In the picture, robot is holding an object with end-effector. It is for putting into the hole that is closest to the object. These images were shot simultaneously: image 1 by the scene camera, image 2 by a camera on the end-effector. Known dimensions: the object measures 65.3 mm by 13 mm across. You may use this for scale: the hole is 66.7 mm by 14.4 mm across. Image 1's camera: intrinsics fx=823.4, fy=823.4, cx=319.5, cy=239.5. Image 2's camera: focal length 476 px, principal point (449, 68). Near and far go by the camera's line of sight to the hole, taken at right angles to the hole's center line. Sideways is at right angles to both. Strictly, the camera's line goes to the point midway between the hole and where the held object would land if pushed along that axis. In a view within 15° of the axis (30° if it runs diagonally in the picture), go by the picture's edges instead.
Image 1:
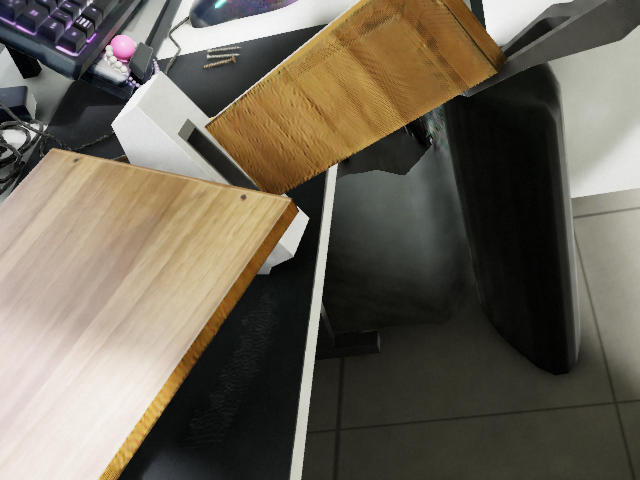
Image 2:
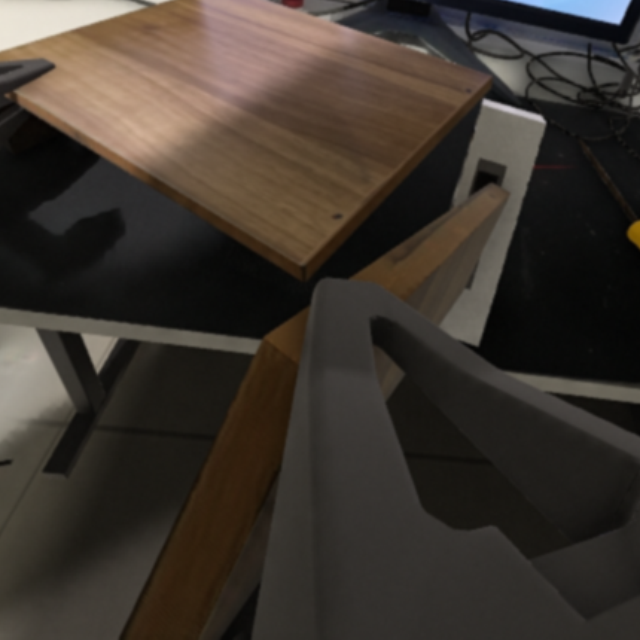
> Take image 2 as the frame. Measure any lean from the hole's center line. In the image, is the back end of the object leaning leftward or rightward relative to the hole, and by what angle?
Leftward, 10.9°
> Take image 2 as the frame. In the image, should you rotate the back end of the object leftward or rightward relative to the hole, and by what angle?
Rightward, 10.9°
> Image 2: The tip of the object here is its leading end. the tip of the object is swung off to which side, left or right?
right
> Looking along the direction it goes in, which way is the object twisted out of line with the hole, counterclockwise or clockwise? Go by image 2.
It's twisted 9.3° clockwise out of line.
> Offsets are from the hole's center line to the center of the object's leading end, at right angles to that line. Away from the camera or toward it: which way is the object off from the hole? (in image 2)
away
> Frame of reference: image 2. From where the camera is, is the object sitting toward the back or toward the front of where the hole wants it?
back
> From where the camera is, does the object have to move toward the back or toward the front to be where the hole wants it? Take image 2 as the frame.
front
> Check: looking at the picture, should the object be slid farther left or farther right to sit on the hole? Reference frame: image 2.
Farther left
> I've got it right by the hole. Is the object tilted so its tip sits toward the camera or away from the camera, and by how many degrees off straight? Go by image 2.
Tip away from the camera, 8.7°
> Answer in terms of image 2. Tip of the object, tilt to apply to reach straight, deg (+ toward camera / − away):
8.7°
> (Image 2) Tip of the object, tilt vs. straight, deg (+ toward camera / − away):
-8.7°
